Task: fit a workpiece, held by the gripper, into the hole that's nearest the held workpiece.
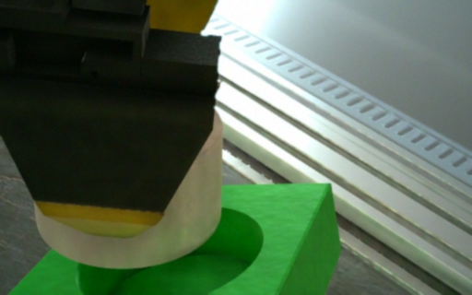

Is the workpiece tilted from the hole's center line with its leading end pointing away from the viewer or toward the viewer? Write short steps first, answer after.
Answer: Leading end at (129, 211)
10 mm back along its center line: (128, 188)
If it were straight, that would be at (123, 186)
The difference has a component of 1.9 px toward the viewer
At about 1.11 px/mm, that's 1.9 / 1.11 = 1.7 mm
Its back end leans asin(1.7 / 10) = 10° that way, so its leading end points away from the viewer
Answer: away
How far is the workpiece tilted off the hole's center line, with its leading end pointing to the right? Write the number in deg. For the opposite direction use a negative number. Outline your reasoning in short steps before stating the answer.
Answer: Leading end at (129, 211)
10 mm back along its center line: (128, 188)
If it were straight, that would be at (123, 186)
The difference has a component of 4.9 px to the right
At about 2.83 px/mm, that's 4.9 / 2.83 = 1.7 mm
Its back end leans asin(1.7 / 10) = 10° that way, so its leading end points to the left
Answer: -10
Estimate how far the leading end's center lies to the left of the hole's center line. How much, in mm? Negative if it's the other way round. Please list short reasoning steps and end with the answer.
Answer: Leading end at (129, 211), hole at (169, 252)
Gap along the axis ≈ 11.9 mm
Pushed straight in, it lands at (137, 239)
Its miss has a component of 27.9 px to the left
Scale that way ≈ 2.8 px/mm
Offset = 27.9 / 2.8 = 10.0 mm
Answer: +10.0
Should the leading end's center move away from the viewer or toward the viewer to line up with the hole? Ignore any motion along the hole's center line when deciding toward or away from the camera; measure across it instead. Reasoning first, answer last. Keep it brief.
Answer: Leading end at (129, 211), hole at (169, 252)
Gap along the axis ≈ 11.9 mm
Pushed straight in, it lands at (137, 239)
Its miss has a component of 20.4 px away from the viewer
Scale that way ≈ 1.3 px/mm
Offset = 20.4 / 1.3 = 15.7 mm
Answer: toward
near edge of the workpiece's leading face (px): (140, 268)
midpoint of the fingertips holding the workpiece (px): (122, 179)
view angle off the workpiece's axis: 55°
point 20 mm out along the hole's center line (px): (157, 202)
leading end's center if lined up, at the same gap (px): (162, 222)
